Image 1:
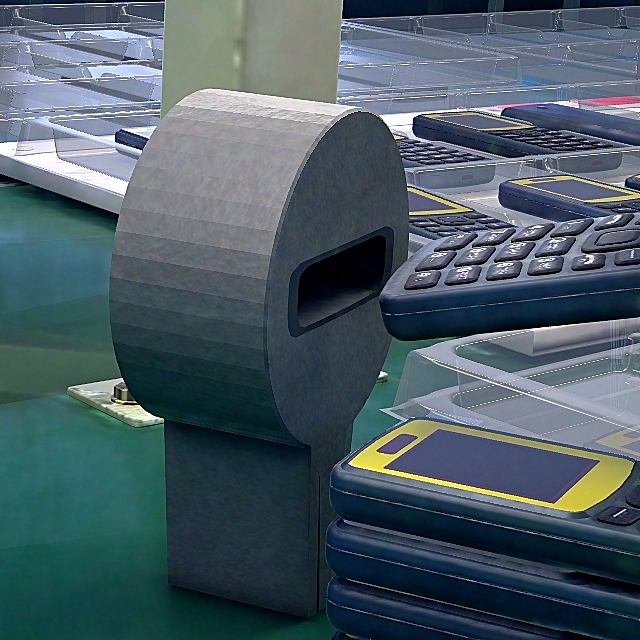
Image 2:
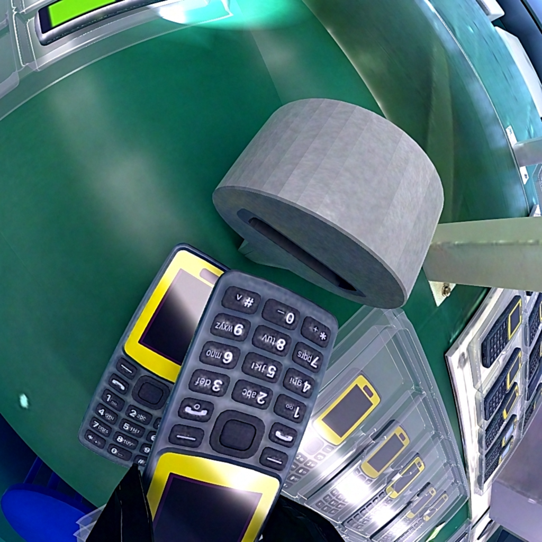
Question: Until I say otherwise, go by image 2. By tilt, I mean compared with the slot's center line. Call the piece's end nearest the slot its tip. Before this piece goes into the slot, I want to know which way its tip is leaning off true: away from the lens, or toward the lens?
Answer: Away from the lens
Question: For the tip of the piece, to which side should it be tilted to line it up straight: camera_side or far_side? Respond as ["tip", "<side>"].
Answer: ["tip", "camera_side"]
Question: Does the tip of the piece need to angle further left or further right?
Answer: Further right
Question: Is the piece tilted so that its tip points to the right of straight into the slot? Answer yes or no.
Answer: no
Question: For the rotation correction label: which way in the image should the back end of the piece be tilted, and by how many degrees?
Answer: Left, 10°
